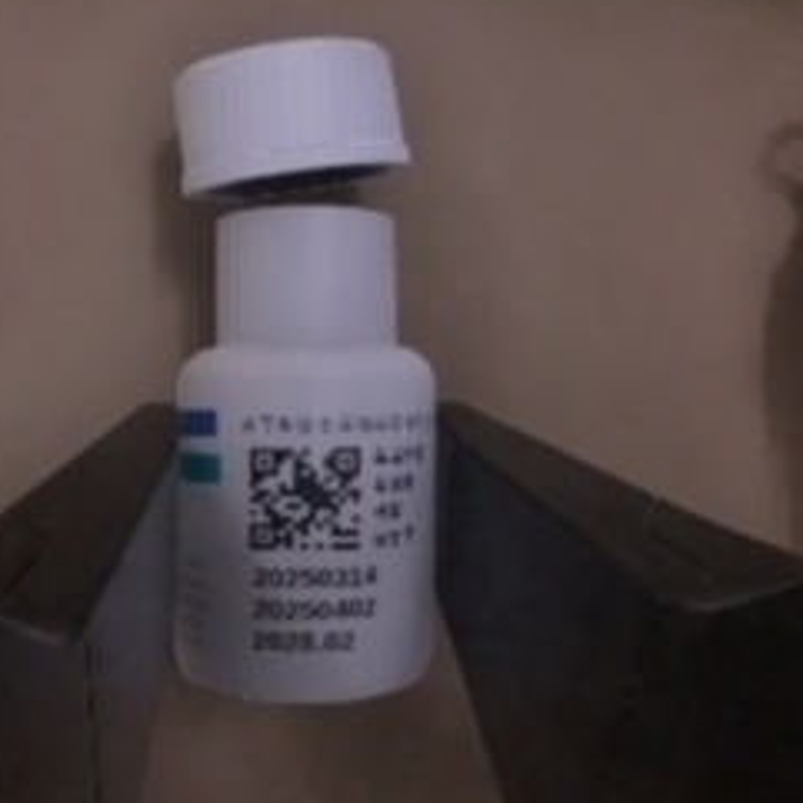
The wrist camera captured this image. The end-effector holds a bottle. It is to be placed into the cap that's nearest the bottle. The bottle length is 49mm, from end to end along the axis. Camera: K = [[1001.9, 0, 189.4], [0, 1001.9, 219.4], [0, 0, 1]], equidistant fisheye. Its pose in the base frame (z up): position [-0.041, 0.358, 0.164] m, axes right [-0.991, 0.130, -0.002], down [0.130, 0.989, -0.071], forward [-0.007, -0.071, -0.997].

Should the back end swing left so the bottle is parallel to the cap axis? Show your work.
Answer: Leading end at (305, 223)
30 mm back along its center line: (305, 505)
If it were straight, that would be at (340, 497)
The difference has a component of 34.7 px left
At about 9.38 px/mm, that's 34.7 / 9.38 = 3.7 mm
Its back end leans asin(3.7 / 30) = 7° that way, so its leading end points right
Answer: no
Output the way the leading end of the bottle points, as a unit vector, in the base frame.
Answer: [-0.14, -0.98, -0.12]
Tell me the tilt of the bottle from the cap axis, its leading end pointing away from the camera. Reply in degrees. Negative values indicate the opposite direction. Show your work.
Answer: If it were straight, the bottle would be seen about 87° from end-on
It's seen about 79° from end-on
Its back end leans 87 - 79 = 8° towards the camera, so its leading end points away from the camera
Answer: 8
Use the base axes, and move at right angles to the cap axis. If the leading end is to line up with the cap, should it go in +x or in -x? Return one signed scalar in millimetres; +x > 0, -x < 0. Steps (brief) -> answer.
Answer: Move right ≈ -0.2 mm, along [-0.99, 0.00, 0.12]
Move away from the camera ≈ 0.4 mm, along [-0.12, 0.00, -0.99]
x: -0.2 × -0.99 + 0.4 × -0.12 = 0.2 mm
Answer: 0.2
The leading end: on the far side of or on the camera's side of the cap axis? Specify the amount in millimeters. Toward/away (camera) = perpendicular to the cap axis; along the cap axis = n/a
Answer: Can't tell exactly from this view: probably between 7.0 mm to the camera's side and 9.0 mm to the far side. A closer look or another angle would help.
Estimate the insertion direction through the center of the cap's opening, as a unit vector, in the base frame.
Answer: [0.00, -1.00, 0.00]
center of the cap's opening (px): (297, 182)
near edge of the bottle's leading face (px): (304, 205)
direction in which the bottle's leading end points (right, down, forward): [0.01, -0.98, 0.19]
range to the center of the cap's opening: 10.9 cm
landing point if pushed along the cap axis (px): (299, 181)
